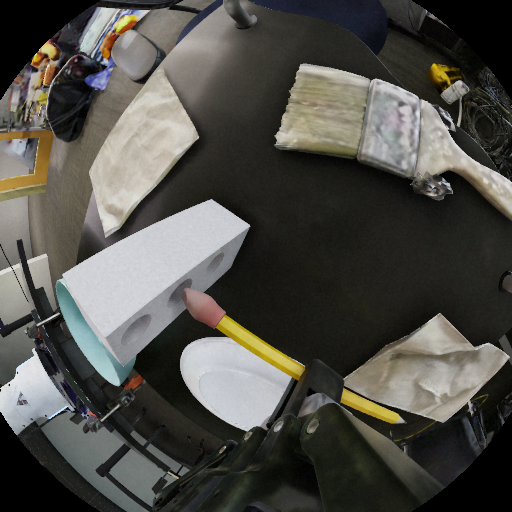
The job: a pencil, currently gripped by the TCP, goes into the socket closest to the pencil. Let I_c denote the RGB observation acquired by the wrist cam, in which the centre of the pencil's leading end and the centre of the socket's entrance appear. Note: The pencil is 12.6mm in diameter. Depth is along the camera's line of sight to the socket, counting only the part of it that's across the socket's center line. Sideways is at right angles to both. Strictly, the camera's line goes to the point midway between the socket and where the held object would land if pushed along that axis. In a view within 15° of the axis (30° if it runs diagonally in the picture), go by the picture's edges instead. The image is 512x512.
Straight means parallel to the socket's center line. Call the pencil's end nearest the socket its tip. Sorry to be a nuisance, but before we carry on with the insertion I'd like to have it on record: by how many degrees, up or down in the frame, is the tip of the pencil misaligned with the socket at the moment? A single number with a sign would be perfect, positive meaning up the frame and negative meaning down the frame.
-2°
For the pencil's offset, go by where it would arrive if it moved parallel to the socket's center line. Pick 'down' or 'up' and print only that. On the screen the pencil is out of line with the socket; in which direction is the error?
up
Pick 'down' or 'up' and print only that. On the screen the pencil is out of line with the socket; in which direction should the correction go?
down
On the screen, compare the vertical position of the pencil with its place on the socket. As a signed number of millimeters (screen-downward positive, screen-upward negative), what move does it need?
+1.5 mm
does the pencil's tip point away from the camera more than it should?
no
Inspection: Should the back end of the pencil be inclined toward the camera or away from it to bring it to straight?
The back end should be inclined 3° toward the camera.
